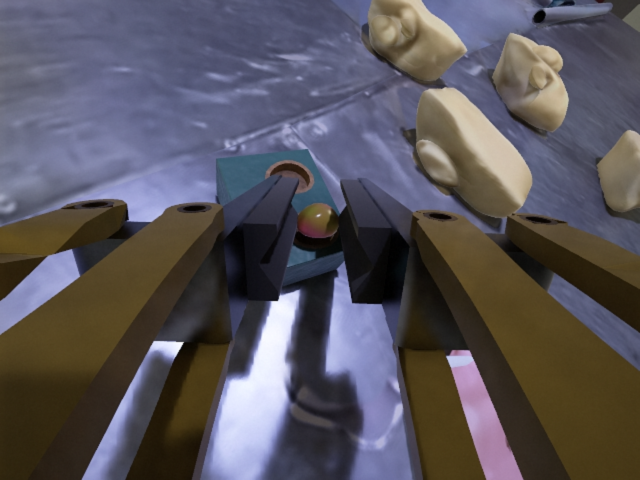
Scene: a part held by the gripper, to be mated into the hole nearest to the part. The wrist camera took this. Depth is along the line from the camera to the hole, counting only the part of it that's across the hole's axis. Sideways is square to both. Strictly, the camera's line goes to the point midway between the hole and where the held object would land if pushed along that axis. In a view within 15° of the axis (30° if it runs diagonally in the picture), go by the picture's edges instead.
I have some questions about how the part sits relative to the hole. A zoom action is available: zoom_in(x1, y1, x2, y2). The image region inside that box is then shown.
zoom_in(250, 180, 350, 280)
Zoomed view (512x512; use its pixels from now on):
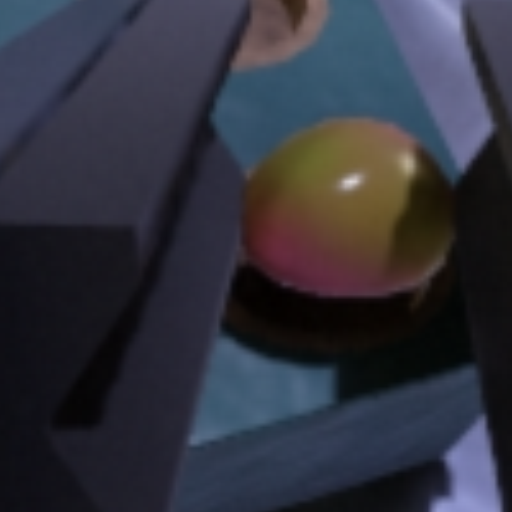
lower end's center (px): (340, 228)
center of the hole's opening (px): (325, 254)
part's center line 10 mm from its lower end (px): (372, 168)
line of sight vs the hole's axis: 34°
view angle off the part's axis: 35°
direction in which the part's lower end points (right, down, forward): [-0.28, 0.46, 0.84]
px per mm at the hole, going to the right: 10.4
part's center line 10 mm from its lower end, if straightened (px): (373, 169)
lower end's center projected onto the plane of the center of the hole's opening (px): (313, 275)
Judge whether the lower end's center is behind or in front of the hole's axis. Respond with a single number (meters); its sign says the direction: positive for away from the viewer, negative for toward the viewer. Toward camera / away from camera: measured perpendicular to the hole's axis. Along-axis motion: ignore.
-0.0028
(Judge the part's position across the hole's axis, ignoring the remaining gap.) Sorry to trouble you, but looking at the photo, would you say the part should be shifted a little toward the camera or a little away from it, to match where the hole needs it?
away
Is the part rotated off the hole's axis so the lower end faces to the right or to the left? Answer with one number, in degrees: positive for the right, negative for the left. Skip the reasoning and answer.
1
